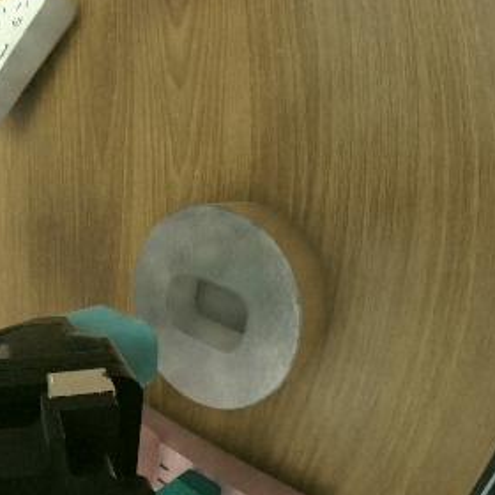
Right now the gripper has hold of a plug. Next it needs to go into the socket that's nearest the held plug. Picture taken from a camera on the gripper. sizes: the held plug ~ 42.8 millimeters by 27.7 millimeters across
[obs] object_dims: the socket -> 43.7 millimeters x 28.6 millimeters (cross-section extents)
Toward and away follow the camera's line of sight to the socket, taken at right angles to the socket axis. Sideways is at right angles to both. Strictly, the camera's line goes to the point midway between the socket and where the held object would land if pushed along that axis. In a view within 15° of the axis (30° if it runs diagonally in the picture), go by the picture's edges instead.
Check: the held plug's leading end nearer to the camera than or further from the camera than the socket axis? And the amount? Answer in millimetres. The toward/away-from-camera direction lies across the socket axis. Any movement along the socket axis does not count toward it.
Further, 21.9 mm
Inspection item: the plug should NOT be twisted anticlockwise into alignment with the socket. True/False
True
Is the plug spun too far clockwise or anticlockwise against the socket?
anticlockwise
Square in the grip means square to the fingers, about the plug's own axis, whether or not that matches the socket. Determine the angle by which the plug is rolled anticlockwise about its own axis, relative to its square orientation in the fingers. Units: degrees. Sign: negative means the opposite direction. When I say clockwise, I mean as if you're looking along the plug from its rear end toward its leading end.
1
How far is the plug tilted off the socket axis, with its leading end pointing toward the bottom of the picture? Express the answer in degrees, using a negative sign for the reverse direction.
0
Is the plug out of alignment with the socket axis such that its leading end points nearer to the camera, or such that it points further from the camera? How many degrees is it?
Nearer, 1°
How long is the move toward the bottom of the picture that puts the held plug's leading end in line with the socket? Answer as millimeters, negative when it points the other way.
-0.3
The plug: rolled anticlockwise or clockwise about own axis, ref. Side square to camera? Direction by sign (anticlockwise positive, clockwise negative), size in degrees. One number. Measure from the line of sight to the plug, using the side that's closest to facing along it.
-32
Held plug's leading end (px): (149, 333)
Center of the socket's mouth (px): (203, 311)
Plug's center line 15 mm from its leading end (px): (124, 342)
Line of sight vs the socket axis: 40°
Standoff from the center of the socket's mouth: 14.6 mm
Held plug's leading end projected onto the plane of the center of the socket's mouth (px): (170, 325)
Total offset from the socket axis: 21.9 mm
